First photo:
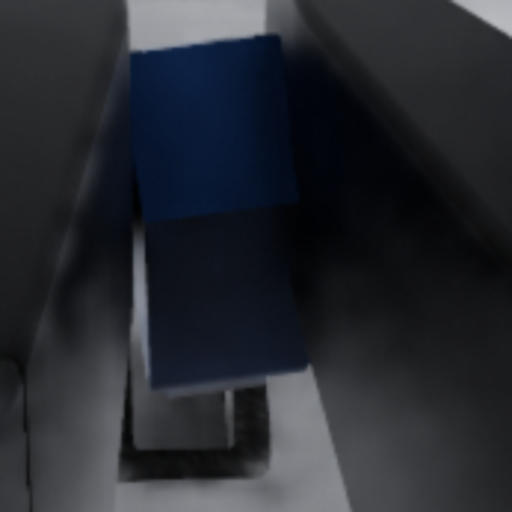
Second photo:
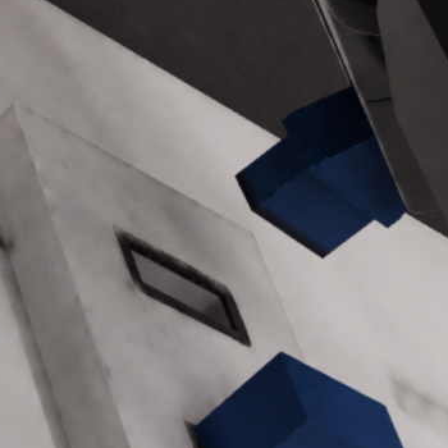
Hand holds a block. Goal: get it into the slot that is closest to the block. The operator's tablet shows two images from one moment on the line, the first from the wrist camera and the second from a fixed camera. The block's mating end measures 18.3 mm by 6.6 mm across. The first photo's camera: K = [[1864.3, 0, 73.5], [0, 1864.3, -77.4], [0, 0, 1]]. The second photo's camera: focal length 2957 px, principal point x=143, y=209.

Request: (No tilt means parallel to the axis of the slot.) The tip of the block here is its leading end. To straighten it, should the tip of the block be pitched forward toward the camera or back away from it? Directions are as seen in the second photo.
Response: The tip should be pitched back away from the camera.

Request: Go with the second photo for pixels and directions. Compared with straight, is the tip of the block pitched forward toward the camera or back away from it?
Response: The tip is pitched forward toward the camera.

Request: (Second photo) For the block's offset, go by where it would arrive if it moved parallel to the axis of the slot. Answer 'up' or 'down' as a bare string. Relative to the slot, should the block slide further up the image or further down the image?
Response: up

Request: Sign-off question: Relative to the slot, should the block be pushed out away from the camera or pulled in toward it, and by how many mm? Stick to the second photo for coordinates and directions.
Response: In toward the camera, 1.4 mm

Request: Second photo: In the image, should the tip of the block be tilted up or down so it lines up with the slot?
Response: down
